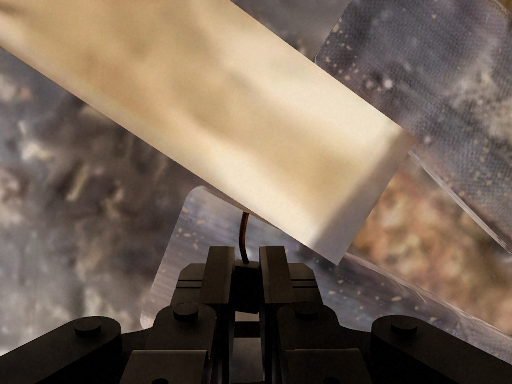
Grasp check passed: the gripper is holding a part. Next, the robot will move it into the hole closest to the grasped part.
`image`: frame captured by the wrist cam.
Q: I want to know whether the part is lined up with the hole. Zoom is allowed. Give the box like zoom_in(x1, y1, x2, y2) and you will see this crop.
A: zoom_in(160, 190, 330, 360)
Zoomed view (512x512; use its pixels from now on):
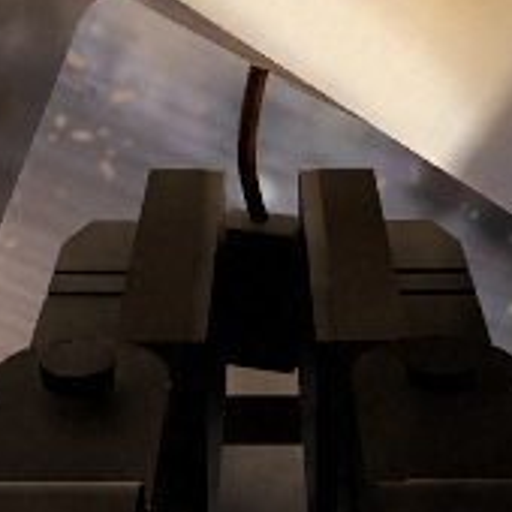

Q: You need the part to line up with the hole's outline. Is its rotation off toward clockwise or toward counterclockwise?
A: It's off toward clockwise.

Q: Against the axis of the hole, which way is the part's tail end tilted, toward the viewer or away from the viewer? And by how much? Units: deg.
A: away, 5°

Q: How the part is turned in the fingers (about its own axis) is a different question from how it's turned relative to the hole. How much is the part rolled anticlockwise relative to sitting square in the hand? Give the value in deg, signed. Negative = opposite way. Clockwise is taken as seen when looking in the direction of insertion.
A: -18

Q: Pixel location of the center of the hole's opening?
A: (249, 419)

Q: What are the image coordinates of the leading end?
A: (260, 358)

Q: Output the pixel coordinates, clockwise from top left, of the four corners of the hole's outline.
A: (193, 395), (307, 394), (308, 444), (189, 445)

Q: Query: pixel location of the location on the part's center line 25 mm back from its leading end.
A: (259, 107)

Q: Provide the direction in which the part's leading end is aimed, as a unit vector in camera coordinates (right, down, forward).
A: [0.00, 0.96, 0.28]

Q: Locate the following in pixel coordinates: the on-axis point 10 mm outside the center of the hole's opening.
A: (248, 329)

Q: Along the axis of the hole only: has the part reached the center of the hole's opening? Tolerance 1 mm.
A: no

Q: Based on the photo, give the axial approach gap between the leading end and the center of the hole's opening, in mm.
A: 7 mm

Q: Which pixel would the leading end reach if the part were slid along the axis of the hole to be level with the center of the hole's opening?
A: (261, 419)

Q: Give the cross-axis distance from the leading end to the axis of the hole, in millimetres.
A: 1 mm
